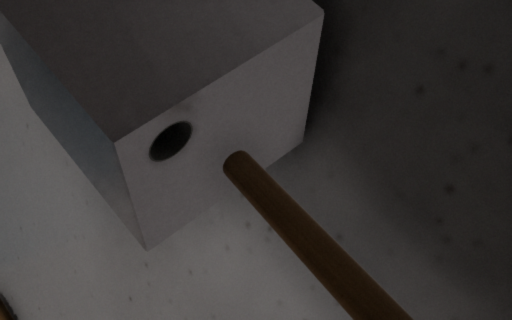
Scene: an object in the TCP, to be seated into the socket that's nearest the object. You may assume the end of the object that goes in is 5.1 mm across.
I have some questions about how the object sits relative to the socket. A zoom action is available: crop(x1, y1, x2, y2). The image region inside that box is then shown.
crop(100, 30, 390, 320)
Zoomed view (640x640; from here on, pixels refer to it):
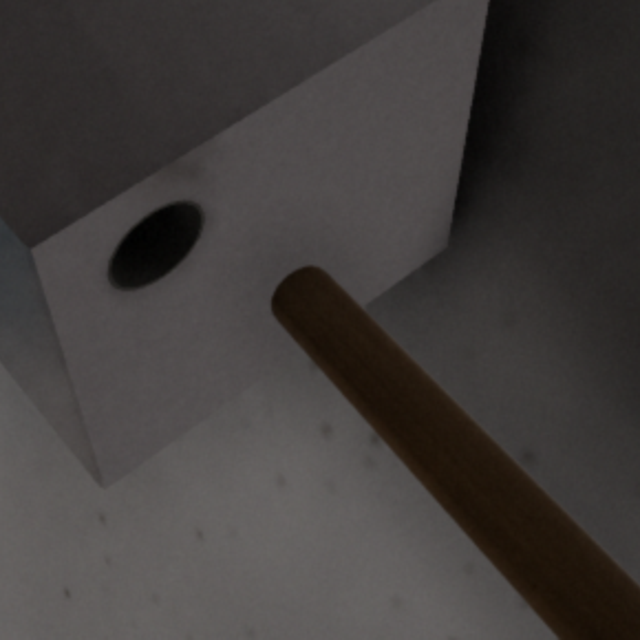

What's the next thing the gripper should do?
Move the object 4.4 mm left and 3.4 mm towards the camera. Then push it straight in.
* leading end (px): [290, 284]
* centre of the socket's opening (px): [157, 246]
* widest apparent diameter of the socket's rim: 109 px
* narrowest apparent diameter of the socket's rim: 55 px
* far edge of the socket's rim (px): [176, 264]
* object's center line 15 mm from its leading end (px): [455, 459]
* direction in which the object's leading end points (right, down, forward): [-0.64, -0.67, 0.38]
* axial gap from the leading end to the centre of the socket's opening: 6.4 mm
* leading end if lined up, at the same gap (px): [221, 316]
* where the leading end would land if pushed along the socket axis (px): [227, 217]
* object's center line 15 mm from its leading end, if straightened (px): [456, 457]
